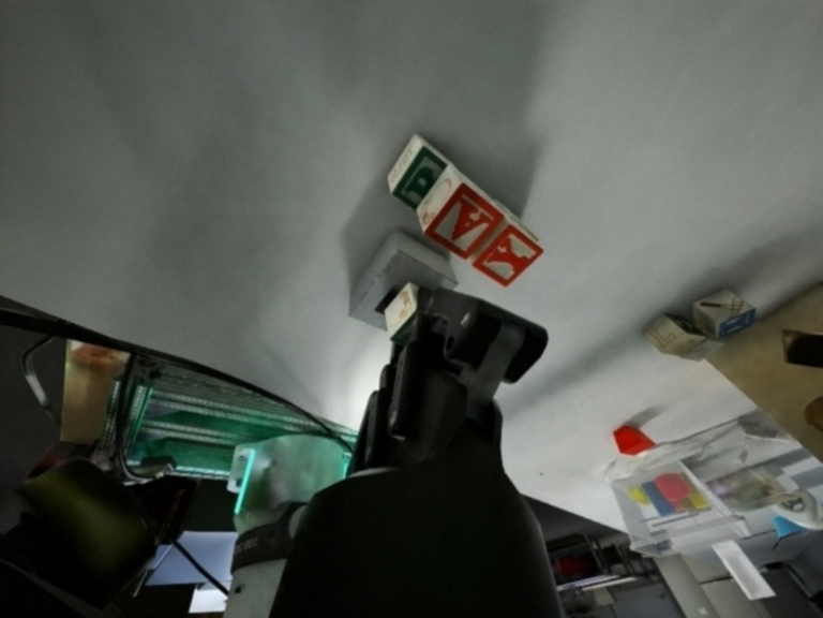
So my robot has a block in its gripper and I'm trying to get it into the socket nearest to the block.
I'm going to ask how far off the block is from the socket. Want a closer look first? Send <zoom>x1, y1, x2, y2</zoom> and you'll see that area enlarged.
<zoom>340, 220, 490, 370</zoom>
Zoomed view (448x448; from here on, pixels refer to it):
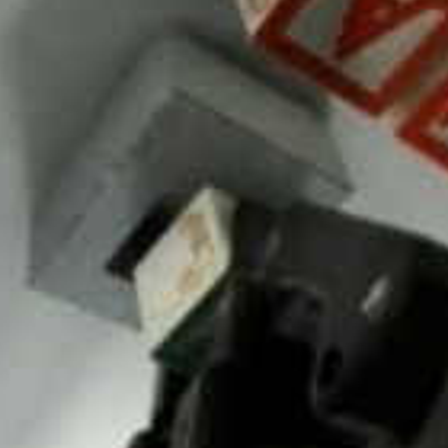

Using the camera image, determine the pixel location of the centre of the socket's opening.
(191, 252)

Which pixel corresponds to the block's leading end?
(217, 253)

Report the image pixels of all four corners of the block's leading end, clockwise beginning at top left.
(205, 182), (301, 236), (226, 316), (131, 271)

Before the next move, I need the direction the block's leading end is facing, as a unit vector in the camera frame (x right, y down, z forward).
[-0.19, -0.61, 0.77]

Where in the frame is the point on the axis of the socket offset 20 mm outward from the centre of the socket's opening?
(200, 308)

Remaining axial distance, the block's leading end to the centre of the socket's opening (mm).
2.8 mm

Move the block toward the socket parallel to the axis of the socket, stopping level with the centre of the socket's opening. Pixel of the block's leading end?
(215, 246)

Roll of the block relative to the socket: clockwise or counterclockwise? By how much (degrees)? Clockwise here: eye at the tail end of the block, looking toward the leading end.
2.8° clockwise

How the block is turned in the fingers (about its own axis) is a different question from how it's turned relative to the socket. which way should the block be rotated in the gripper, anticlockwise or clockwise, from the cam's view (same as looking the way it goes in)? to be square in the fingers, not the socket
anticlockwise

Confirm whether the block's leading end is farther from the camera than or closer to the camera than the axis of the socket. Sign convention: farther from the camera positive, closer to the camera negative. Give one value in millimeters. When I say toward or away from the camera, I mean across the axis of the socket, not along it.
-0.7

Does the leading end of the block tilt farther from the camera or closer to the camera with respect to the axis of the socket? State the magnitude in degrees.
1.6° farther
